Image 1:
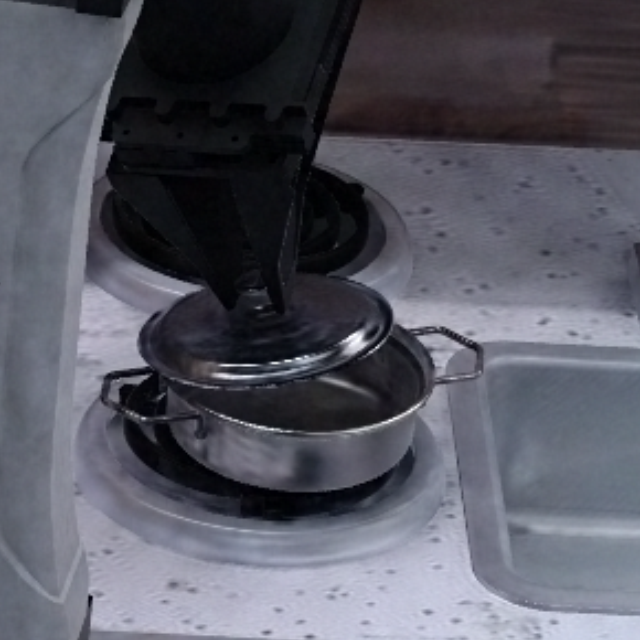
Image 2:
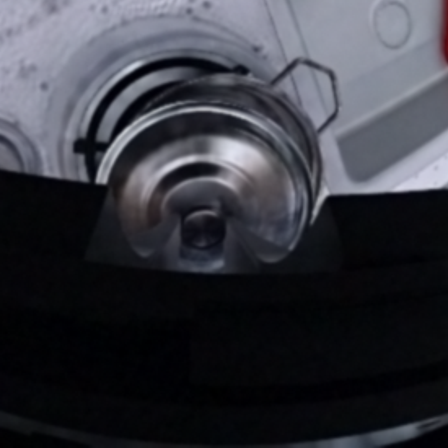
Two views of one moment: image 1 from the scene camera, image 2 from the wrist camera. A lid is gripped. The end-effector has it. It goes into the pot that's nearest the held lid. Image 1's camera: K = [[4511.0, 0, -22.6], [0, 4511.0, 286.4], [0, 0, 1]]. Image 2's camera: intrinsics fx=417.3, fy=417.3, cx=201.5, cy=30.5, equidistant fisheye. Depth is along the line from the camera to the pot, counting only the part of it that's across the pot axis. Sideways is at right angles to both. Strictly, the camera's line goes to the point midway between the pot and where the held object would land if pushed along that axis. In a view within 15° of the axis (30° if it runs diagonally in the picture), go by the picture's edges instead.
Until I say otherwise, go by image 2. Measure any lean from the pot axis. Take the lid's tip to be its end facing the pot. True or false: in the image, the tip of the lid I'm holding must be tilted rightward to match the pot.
False
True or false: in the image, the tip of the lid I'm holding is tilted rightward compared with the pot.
True
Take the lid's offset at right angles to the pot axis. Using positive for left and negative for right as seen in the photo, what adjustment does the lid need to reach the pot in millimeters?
-12 mm
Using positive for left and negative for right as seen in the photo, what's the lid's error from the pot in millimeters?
+12 mm
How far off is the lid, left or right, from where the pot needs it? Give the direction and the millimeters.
12 mm left
